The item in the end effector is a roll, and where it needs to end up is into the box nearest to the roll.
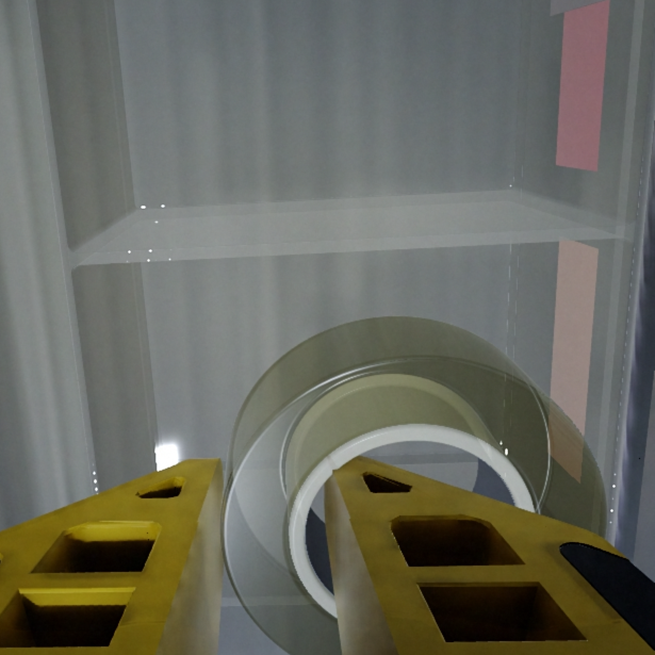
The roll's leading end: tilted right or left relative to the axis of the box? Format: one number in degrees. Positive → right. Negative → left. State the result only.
-0.2

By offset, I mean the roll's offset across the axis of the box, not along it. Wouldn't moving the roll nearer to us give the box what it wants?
Yes

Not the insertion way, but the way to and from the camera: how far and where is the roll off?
2.8 mm too far from the camera

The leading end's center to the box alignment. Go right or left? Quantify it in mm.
4.6 mm left

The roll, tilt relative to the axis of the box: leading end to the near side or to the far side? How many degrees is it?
0.6 deg to the near side

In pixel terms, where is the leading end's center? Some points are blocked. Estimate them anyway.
(387, 467)

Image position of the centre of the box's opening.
(350, 435)

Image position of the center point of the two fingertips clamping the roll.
(273, 485)

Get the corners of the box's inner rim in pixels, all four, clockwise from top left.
(68, 264), (636, 235), (604, 590), (112, 601)

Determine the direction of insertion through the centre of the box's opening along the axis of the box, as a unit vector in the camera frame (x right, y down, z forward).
[0.04, -0.24, 0.97]

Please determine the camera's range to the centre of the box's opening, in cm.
11.6 cm

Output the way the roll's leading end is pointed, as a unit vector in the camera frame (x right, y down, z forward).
[0.03, -0.25, 0.97]

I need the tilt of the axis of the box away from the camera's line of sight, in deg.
29.5

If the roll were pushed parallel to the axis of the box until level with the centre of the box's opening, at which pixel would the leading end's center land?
(379, 442)

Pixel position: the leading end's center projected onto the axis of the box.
(356, 460)
